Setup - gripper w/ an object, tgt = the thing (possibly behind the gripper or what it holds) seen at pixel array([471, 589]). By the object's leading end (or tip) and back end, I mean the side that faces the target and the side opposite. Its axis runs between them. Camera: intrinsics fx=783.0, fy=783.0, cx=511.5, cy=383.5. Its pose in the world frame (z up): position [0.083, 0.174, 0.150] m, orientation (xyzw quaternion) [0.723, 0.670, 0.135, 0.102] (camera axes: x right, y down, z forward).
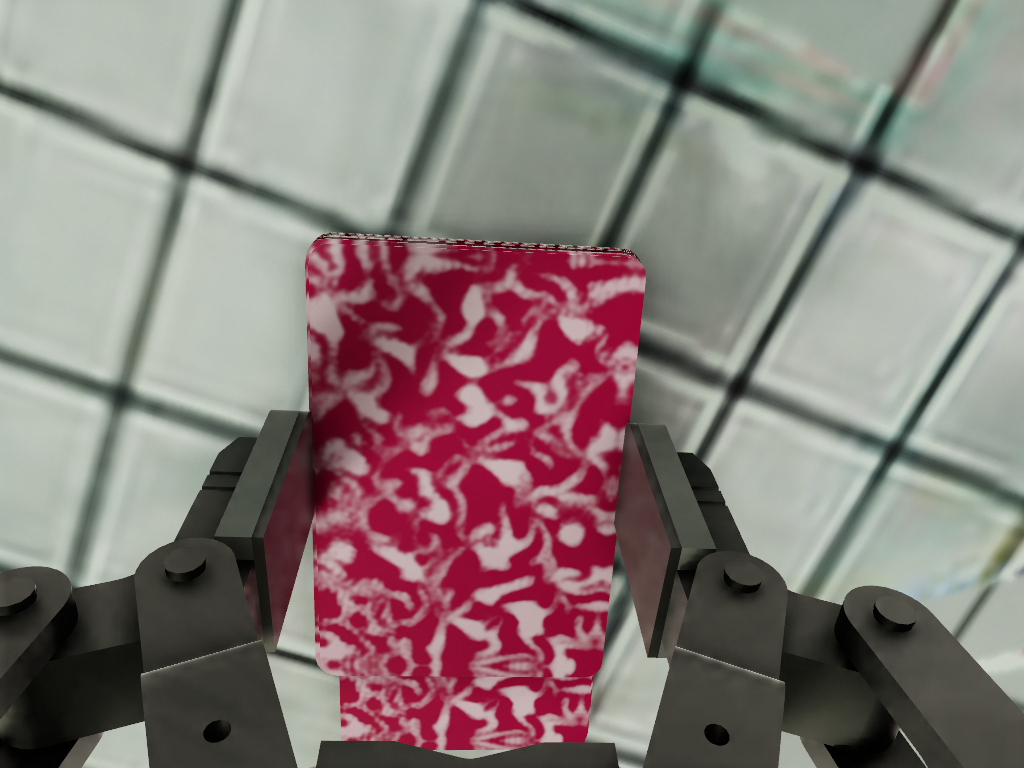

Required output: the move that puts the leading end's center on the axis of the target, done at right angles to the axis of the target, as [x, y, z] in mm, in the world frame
[33.0, -2.0, 0.0]
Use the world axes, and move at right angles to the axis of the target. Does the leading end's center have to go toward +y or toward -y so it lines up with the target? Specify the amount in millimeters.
-y, 2.0 mm
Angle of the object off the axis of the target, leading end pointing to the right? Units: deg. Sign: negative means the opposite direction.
0
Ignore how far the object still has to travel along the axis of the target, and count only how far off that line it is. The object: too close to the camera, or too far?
Too close
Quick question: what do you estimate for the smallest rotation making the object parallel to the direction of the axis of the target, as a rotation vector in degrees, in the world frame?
[0, 0, 0]
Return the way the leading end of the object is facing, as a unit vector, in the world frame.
[-0.01, 0.00, -1.00]
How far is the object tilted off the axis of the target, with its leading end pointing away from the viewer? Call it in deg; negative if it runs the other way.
0
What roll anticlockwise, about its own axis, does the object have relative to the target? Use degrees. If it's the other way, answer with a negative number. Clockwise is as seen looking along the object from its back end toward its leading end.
-1
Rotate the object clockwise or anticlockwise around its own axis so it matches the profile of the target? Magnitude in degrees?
anticlockwise, 1 degree
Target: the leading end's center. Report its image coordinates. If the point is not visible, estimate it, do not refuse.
x=468, y=470
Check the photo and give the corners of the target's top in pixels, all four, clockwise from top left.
x=329, y=393, x=623, y=401, x=587, y=750, x=339, y=751
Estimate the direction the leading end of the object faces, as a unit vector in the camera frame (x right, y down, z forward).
[-0.06, -0.34, 0.94]
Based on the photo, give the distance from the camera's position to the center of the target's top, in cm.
17.6 cm
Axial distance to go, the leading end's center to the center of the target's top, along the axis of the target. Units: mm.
9.7 mm
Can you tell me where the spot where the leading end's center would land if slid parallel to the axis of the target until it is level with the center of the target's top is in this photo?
x=467, y=449
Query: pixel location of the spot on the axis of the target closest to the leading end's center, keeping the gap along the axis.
x=471, y=616
